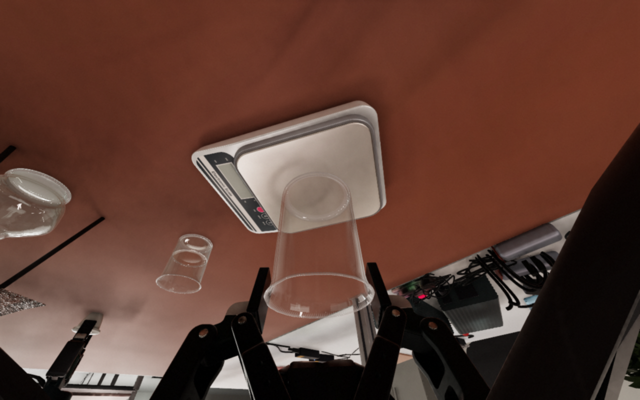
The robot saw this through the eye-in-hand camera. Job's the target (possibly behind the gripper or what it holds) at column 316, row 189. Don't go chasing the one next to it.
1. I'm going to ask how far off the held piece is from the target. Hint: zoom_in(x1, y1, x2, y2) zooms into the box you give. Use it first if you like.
zoom_in(140, 0, 480, 340)
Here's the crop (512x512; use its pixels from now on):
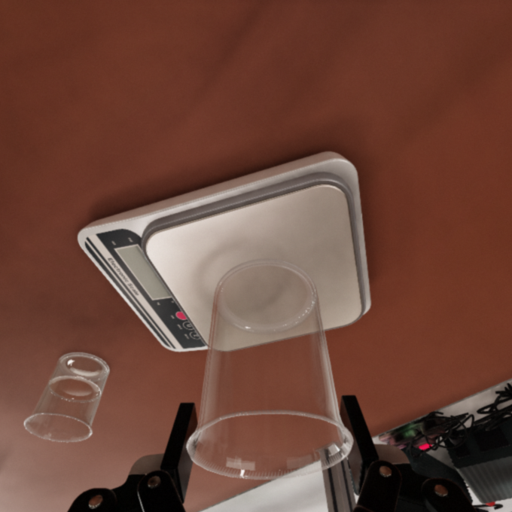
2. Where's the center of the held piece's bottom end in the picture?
(265,297)
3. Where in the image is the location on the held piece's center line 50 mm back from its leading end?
(267,361)
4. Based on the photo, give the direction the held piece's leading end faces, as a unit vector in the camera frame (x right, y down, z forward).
[-0.03, -0.71, 0.71]
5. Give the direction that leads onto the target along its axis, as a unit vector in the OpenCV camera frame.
[-0.05, -0.70, 0.72]
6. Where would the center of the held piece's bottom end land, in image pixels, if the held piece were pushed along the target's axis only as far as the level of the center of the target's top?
(264,268)
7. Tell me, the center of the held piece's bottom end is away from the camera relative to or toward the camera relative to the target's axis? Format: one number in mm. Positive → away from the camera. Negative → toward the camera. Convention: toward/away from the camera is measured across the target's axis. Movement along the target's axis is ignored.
-16
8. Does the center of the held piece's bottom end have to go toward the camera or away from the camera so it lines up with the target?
Away
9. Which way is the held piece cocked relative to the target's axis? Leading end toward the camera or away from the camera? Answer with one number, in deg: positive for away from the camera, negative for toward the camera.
-0.7
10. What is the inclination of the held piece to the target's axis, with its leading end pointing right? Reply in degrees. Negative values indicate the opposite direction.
1.1
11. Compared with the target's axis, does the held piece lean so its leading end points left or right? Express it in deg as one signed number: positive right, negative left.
1.1
